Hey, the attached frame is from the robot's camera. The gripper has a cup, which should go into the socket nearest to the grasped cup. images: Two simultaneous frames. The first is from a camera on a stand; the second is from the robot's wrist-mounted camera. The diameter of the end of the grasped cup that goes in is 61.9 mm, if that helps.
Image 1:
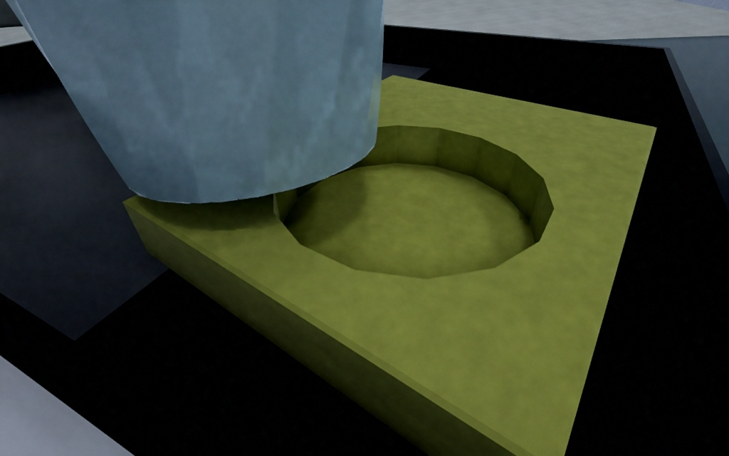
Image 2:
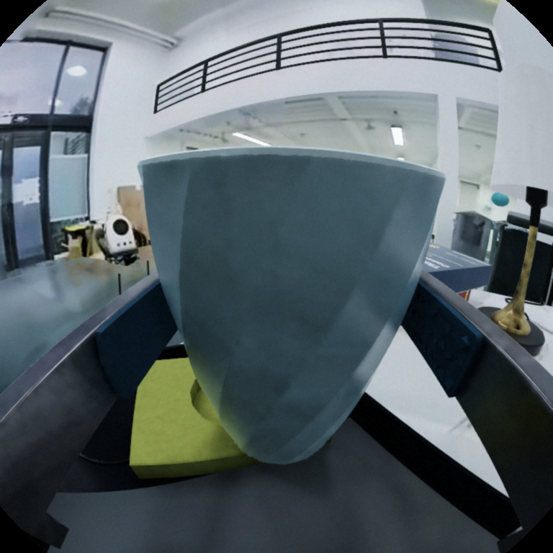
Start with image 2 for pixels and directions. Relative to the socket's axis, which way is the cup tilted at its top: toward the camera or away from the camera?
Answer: Toward

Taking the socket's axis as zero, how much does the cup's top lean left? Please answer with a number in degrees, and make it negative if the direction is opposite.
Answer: 1

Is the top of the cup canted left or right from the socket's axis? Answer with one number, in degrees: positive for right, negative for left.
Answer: -1

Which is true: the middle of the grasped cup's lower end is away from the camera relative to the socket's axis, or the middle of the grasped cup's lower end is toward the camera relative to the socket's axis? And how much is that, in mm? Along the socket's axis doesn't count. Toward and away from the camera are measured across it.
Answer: Toward, 28.3 mm

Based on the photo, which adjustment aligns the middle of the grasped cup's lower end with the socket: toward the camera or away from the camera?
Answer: Away
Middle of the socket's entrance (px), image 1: [408, 180]
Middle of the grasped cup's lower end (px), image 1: [258, 148]
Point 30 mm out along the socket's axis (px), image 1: [417, 43]
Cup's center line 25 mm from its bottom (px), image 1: [230, 35]
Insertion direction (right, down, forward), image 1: [0.01, 0.78, 0.62]
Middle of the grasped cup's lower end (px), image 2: [279, 417]
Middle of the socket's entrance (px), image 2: [238, 390]
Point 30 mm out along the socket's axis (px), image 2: [236, 354]
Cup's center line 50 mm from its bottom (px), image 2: [283, 357]
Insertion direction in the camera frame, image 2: [-0.03, 0.95, 0.31]
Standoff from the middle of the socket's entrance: 5.1 mm
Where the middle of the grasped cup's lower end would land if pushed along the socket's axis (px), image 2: [279, 422]
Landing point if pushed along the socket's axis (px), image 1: [261, 167]

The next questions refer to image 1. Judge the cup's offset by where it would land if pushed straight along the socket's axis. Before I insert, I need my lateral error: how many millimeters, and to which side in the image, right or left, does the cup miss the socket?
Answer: 35.6 mm, left

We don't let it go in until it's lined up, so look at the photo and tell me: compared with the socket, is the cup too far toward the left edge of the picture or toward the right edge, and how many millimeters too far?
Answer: Toward the left edge, 35.6 mm
